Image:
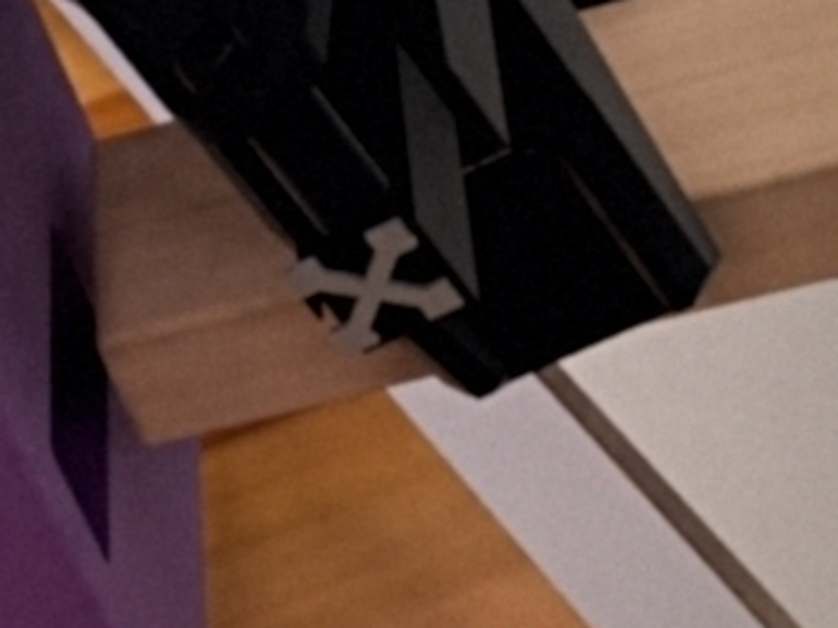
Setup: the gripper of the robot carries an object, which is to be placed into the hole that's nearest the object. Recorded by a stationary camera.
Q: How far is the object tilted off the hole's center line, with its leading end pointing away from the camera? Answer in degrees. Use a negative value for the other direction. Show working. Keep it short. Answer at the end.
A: If it were straight, the object would be seen about 78° from end-on
It's seen about 78° from end-on
Its tail end leans 78 - 78 = 0°
Answer: 0

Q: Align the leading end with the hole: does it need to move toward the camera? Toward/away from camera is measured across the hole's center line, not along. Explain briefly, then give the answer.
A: Leading end at (115, 292), hole at (79, 391)
Gap along the axis ≈ 3.4 mm
Pushed straight in, it lands at (80, 300)
Its miss has a component of 22.9 px away from the camera
Scale that way ≈ 2.39 px/mm
Offset = 22.9 / 2.39 = 9.6 mm
Answer: Yes

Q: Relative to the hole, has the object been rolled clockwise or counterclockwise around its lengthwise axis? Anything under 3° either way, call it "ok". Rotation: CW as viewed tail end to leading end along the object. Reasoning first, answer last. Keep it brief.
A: Across its leading end, its midline runs from (90, 237) to (139, 345)
Matched to the hole, that would run from (90, 237) to (139, 345)
So it's rolled about 0°
Answer: ok

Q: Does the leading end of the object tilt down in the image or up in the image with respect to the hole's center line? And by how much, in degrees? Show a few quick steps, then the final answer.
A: Leading end at (115, 292)
50 mm back along its center line: (630, 161)
If it were straight, that would be at (630, 162)
The difference has a component of 1.6 px up in the image
At about 10.87 px/mm, that's 1.6 / 10.87 = 0.1 mm
Its tail end leans asin(0.1 / 50) = 0° that way
Answer: 0°

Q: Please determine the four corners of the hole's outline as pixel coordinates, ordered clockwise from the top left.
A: (50, 218), (106, 337), (110, 570), (49, 450)

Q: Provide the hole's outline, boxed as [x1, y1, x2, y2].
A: [49, 218, 110, 570]

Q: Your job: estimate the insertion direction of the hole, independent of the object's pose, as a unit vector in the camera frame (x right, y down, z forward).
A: [-0.95, 0.24, 0.23]

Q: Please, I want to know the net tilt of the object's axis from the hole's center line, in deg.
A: 1°
